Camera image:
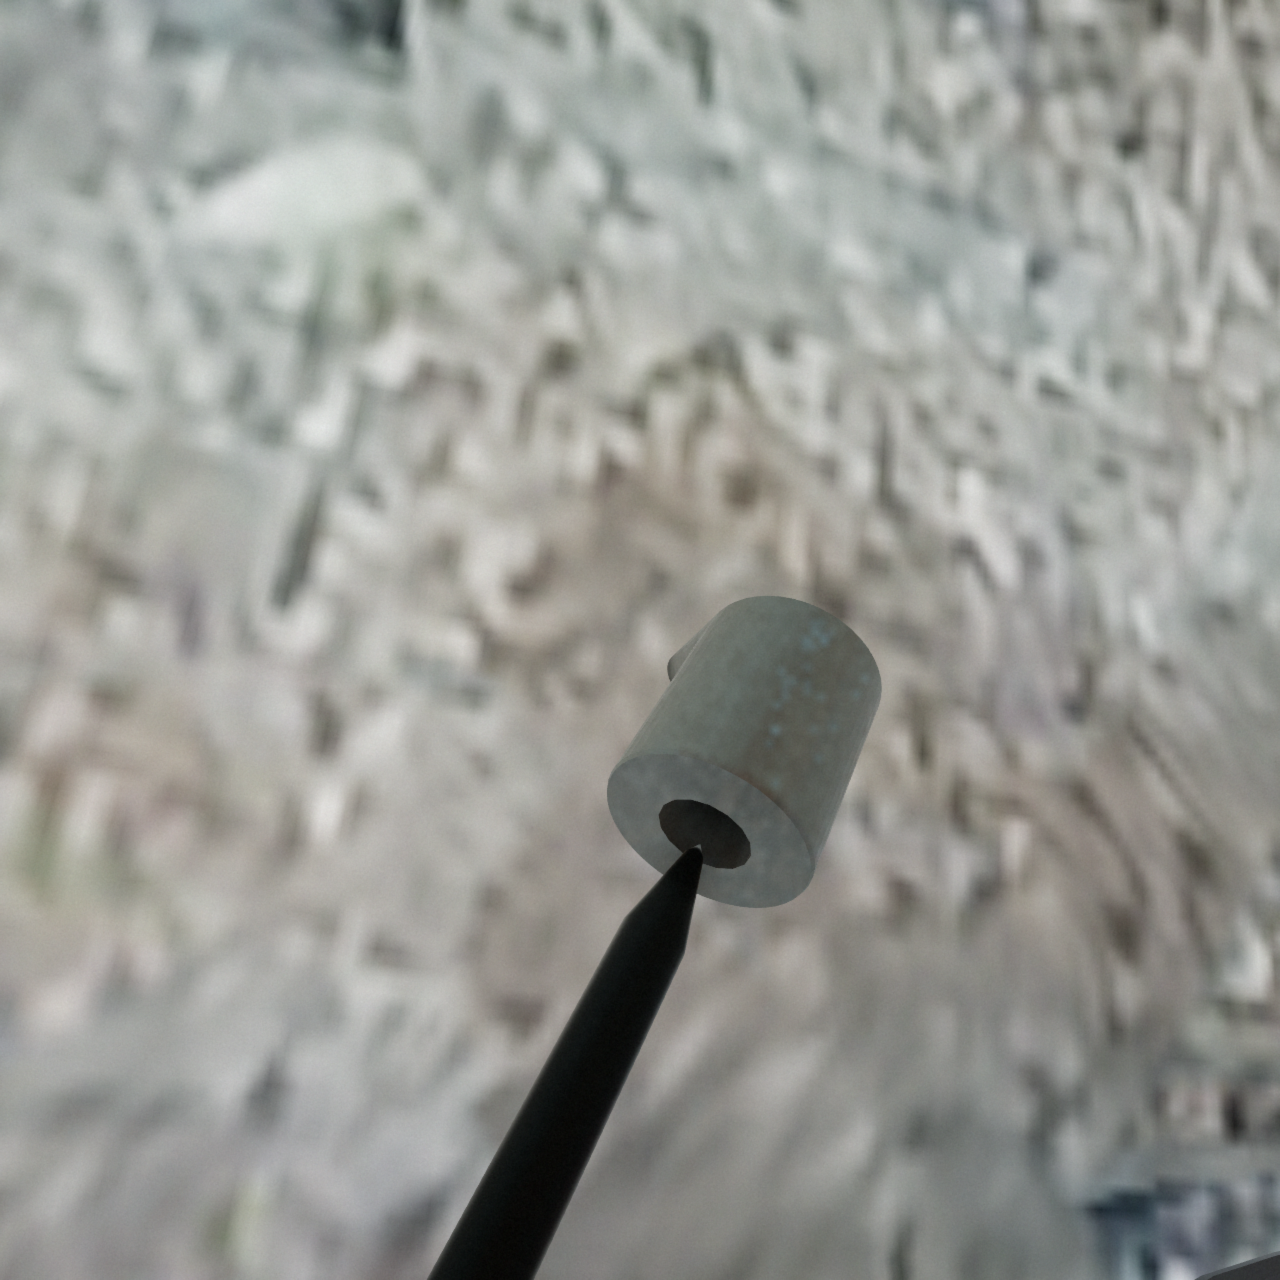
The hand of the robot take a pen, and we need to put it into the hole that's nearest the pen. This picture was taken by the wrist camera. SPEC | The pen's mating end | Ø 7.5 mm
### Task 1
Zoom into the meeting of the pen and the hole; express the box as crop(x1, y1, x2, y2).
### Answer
crop(550, 790, 870, 1110)
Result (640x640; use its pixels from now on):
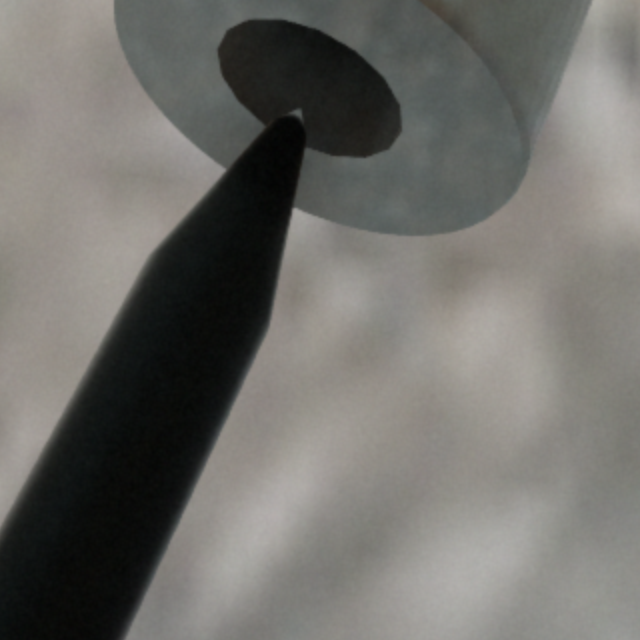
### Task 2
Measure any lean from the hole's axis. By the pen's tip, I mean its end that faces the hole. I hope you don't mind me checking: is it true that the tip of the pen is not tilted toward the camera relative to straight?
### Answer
Yes
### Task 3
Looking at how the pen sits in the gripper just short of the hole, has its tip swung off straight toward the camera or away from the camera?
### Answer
Its tip has swung 4° away from the camera.
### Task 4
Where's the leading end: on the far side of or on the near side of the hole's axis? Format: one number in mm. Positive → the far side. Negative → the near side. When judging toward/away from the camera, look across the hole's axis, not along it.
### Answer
-1.6
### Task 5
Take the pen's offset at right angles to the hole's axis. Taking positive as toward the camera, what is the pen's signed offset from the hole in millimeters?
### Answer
+1.6 mm
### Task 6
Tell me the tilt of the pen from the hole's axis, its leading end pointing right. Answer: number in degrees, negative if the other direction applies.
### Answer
0
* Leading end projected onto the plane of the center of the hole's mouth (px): [316, 77]
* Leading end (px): [300, 107]
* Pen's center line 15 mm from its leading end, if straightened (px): [191, 319]
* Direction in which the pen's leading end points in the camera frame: [0.42, -0.56, 0.71]
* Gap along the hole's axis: 2.4 mm
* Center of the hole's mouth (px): [308, 89]
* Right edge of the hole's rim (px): [398, 139]
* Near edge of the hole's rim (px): [334, 37]
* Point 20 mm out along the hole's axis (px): [162, 370]
